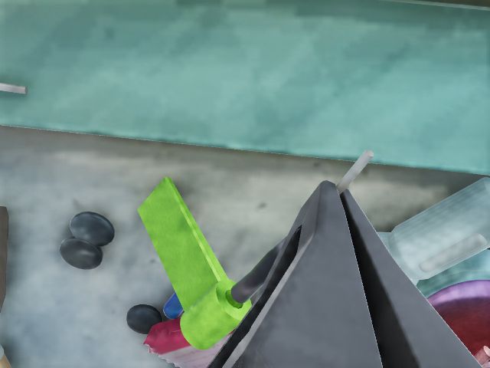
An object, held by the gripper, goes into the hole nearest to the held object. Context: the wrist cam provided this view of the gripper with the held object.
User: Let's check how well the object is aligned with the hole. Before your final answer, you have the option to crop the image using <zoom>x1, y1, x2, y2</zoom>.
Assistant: <zoom>180, 220, 300, 340</zoom>
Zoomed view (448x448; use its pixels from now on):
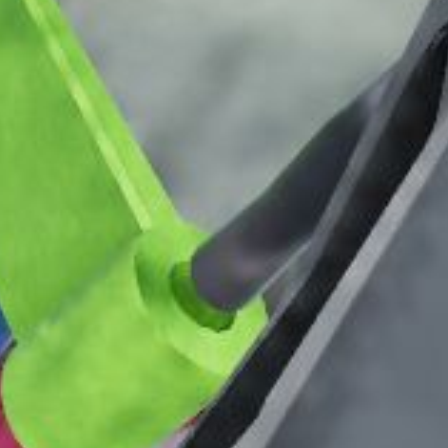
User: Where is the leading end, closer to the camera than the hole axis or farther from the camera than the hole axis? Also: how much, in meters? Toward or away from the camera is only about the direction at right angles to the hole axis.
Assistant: Closer, 0.0074 m
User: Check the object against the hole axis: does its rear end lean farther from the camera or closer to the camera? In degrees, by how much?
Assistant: Closer, 15°
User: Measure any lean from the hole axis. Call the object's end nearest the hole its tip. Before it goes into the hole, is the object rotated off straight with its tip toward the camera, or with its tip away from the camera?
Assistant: It's rotated with its tip away from the camera.
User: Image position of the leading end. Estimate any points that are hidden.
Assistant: (222, 276)
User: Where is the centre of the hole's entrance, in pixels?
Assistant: (202, 295)
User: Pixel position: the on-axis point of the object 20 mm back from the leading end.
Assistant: (327, 188)
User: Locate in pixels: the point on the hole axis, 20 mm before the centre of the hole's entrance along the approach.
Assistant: (325, 192)
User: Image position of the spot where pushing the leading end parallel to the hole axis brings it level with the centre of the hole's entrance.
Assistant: (166, 323)
